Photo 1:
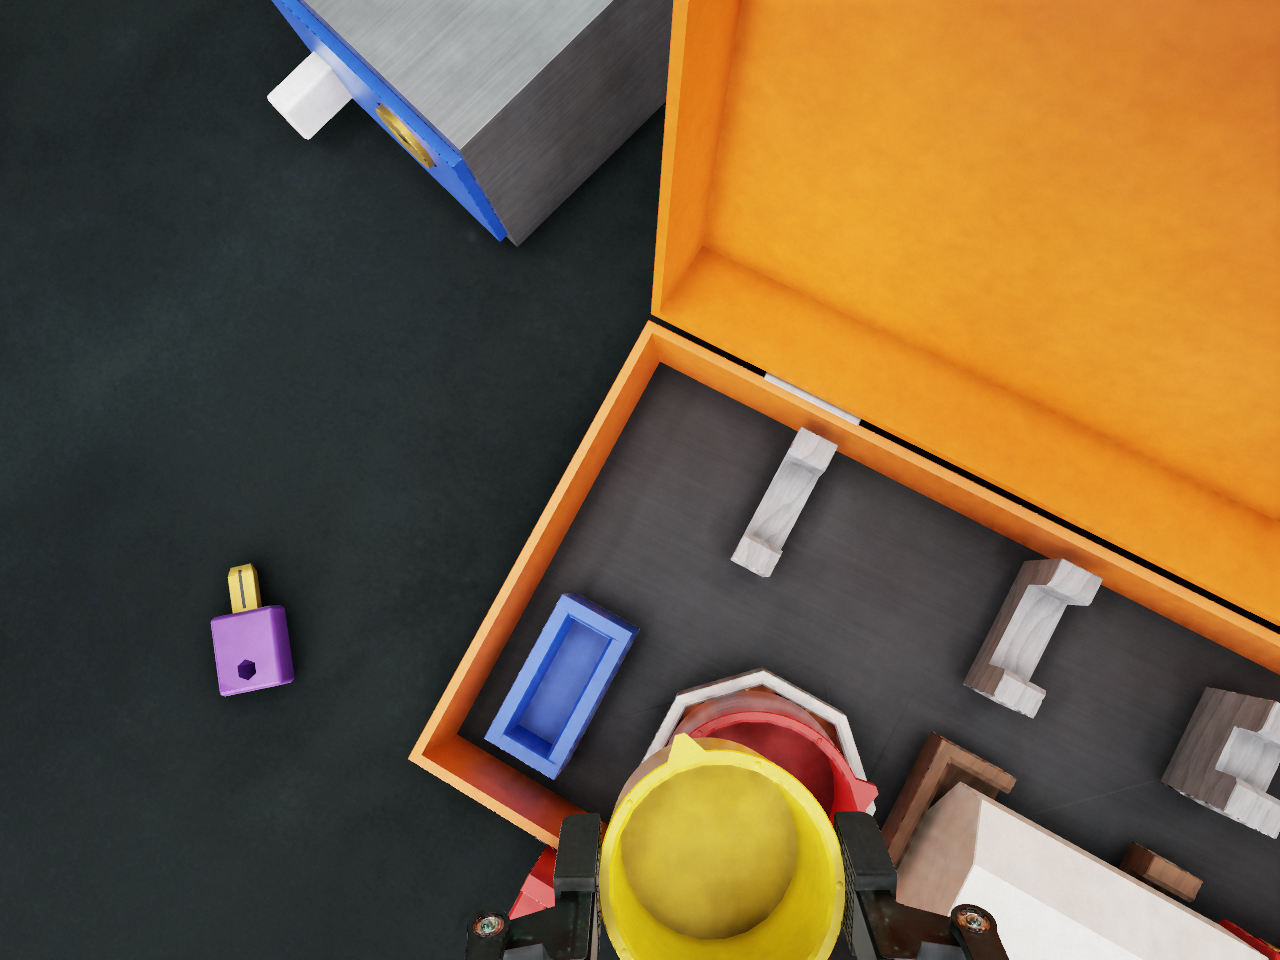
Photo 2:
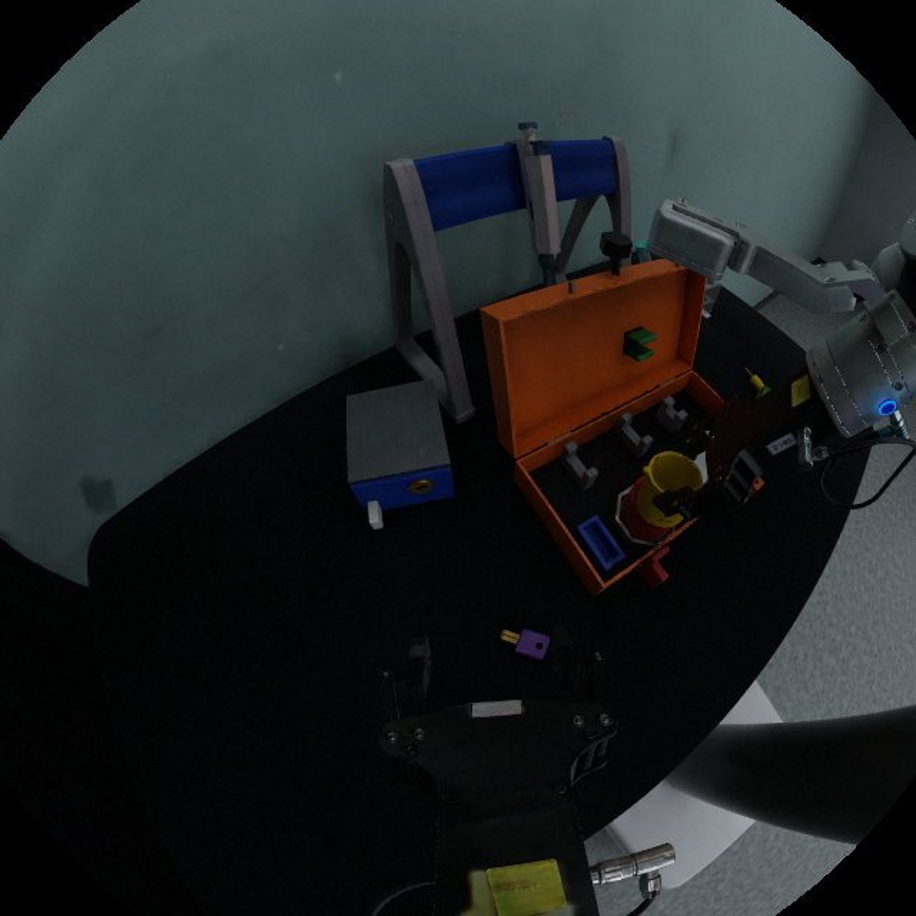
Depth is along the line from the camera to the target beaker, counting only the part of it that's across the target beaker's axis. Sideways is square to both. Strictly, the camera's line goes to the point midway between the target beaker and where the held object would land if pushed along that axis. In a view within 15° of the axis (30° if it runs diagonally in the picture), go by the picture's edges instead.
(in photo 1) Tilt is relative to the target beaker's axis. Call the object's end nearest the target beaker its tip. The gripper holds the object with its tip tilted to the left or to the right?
The tip is tilted to the left.

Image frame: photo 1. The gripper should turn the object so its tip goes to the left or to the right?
So the tip goes to the right.

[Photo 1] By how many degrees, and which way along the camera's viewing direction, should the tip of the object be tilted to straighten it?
7° toward the camera

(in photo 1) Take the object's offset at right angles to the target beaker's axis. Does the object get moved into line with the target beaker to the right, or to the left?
right
